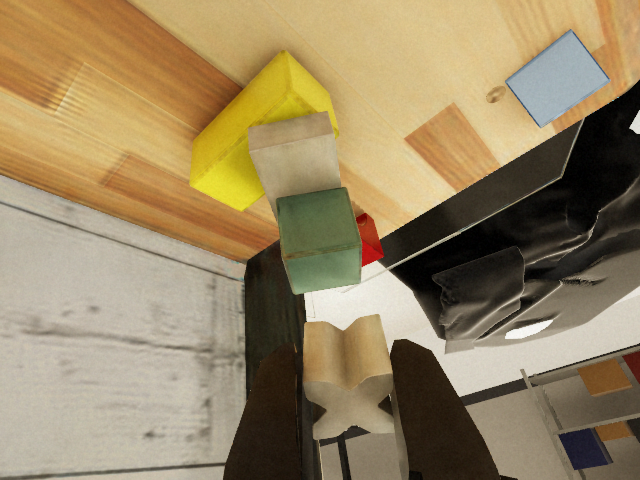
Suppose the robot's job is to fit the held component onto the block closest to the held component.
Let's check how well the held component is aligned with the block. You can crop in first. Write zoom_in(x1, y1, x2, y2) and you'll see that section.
zoom_in(150, 200, 420, 470)
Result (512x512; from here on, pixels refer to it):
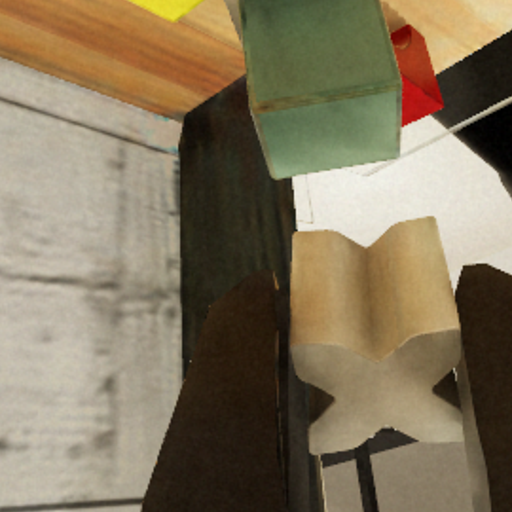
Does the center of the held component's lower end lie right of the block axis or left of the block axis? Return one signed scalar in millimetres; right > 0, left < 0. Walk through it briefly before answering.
Leading end at (370, 276), block at (332, 137)
Gap along the axis ≈ 29.0 mm
Pushed straight on, it lands at (343, 136)
Its miss has a component of 11.1 px right
Scale that way ≈ 4.98 px/mm
Offset = 11.1 / 4.98 = 2.2 mm
=> 2.2
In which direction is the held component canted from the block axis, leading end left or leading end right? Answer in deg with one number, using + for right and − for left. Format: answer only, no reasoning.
4
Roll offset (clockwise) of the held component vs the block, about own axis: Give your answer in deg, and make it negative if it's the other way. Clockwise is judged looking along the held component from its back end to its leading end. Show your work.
Across its leading end, its midline runs from (301, 283) to (439, 269)
Matched to the block, that would run from (301, 283) to (439, 270)
So it's rolled about 0°
=> 0
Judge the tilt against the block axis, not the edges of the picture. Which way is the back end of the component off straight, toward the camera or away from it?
Toward the camera, by 28°.
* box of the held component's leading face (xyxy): [291, 214, 442, 332]
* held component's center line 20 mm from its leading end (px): (379, 370)
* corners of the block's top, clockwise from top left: (248, 110), (404, 84), (402, 160), (271, 182)
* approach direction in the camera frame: [-0.15, -0.81, 0.57]
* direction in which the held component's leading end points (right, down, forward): [-0.01, -0.46, 0.89]
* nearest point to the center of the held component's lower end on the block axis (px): (357, 278)
